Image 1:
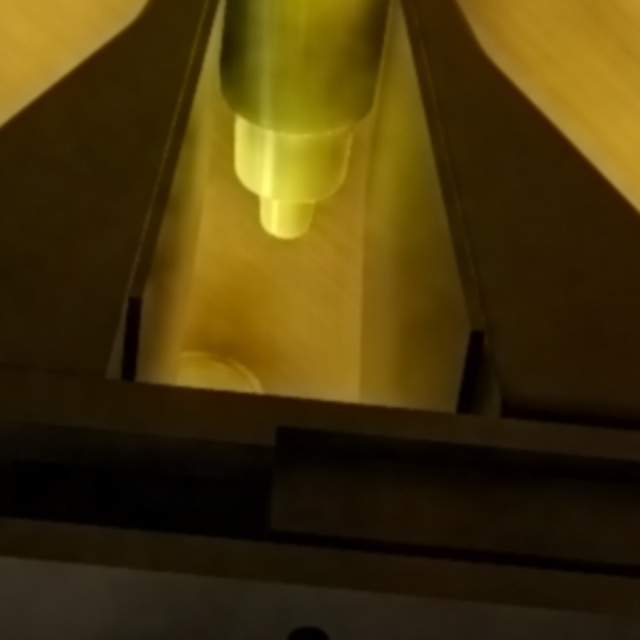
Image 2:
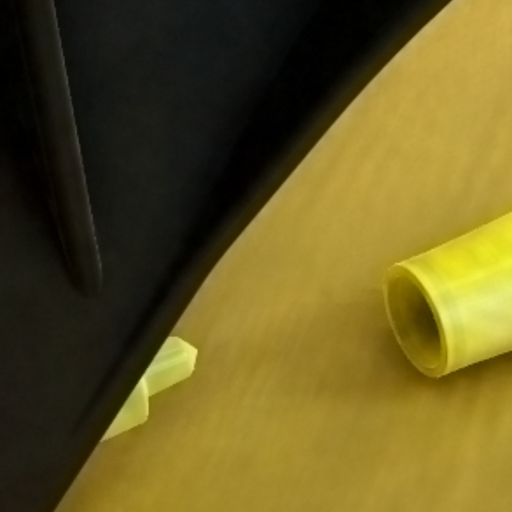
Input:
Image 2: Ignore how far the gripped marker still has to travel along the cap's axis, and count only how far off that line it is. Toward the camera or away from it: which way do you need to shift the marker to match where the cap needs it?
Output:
Toward

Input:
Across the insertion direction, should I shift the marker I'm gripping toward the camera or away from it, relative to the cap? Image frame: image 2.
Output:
I should shift it toward the camera.

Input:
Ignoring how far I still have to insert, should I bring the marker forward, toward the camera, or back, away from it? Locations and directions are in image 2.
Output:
I should bring it forward.

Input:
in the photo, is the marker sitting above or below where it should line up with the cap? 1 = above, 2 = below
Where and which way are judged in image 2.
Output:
1
